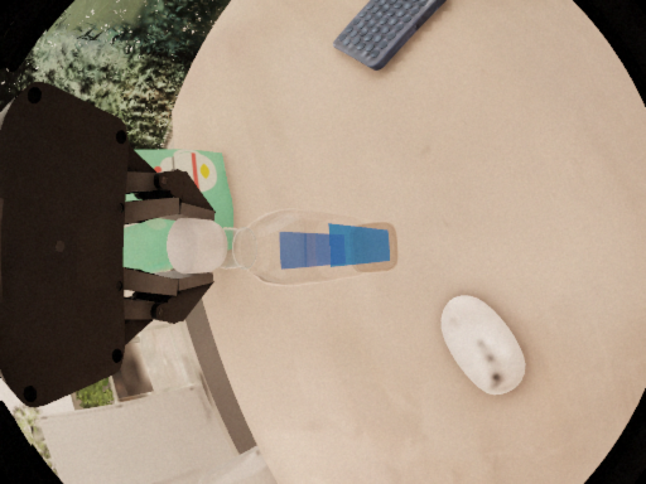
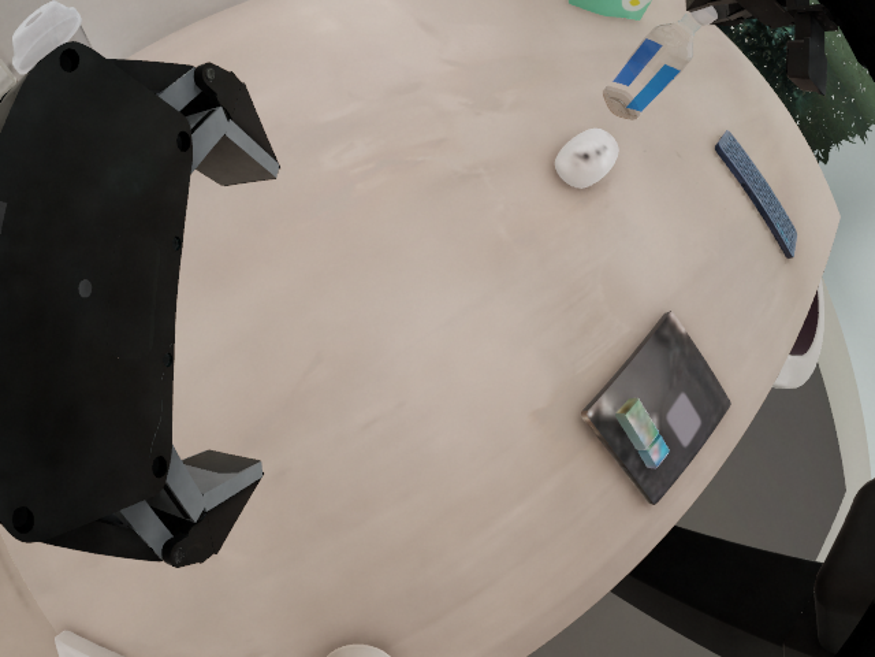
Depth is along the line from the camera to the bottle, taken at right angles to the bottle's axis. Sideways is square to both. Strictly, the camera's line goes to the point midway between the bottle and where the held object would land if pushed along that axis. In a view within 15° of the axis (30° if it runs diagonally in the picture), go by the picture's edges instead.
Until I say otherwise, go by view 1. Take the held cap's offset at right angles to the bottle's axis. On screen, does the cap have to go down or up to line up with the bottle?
Down
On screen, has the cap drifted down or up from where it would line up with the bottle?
Up
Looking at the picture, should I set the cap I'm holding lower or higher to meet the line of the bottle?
lower
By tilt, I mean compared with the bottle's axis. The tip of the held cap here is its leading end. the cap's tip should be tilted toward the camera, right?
yes
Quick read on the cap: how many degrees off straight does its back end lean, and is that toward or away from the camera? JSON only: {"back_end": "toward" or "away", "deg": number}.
{"back_end": "toward", "deg": 15}
